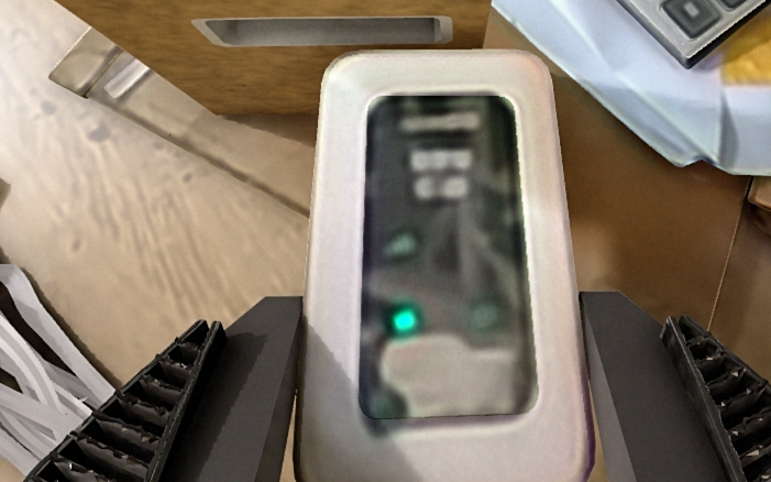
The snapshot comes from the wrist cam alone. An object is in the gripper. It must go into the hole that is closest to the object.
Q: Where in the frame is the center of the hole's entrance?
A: (328, 31)
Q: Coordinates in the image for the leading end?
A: (437, 55)
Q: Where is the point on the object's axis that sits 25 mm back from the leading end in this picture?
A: (438, 144)
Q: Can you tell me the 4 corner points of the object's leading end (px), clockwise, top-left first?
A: (341, 47), (530, 44), (522, 62), (349, 65)
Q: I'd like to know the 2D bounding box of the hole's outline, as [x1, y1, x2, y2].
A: [201, 16, 441, 45]
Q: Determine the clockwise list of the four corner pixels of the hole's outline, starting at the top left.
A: (201, 19), (441, 16), (441, 42), (225, 45)
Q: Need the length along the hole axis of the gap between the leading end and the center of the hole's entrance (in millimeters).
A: 6.2
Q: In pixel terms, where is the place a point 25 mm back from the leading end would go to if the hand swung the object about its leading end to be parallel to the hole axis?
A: (438, 144)
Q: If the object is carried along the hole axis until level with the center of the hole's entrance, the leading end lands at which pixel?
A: (436, 34)
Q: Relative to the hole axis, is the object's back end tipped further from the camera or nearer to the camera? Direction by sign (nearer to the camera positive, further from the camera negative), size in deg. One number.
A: -2
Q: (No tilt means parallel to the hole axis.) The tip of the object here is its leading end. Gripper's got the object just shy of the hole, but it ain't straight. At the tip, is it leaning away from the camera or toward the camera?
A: Toward
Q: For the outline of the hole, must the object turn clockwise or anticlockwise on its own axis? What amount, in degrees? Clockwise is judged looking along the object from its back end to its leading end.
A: 0°
